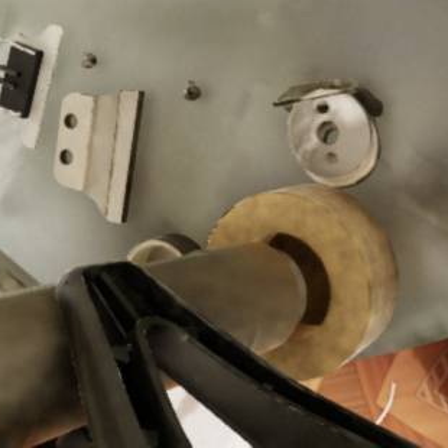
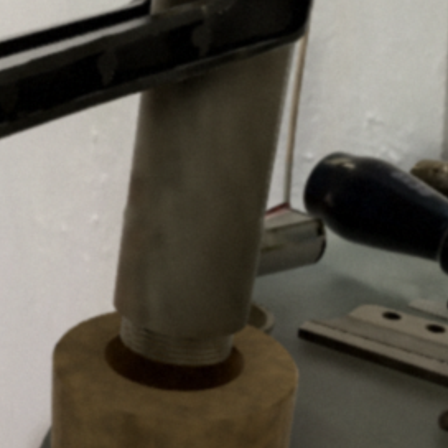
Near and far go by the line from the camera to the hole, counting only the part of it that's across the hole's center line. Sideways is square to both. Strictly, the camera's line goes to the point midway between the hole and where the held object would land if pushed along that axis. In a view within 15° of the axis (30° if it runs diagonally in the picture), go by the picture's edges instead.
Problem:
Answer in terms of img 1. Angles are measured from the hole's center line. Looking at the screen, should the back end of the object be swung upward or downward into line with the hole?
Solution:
downward
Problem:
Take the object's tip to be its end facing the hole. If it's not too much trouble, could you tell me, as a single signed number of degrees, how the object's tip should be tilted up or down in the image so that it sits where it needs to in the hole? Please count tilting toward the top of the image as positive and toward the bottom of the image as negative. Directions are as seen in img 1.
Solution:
+4.5°
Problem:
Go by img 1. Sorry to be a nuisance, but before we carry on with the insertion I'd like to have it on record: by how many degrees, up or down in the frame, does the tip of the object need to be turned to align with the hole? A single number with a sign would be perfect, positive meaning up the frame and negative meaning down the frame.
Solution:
+4.5°
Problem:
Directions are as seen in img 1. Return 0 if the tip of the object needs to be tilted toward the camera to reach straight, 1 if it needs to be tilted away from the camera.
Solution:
1
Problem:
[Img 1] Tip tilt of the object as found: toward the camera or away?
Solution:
As found, the tip is tilted 4.3° toward the camera.
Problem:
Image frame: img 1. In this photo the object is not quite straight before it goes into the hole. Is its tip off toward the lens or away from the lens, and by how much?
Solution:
Toward the lens, 4.3°
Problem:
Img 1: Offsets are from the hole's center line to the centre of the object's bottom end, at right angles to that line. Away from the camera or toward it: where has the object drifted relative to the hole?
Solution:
Away from it
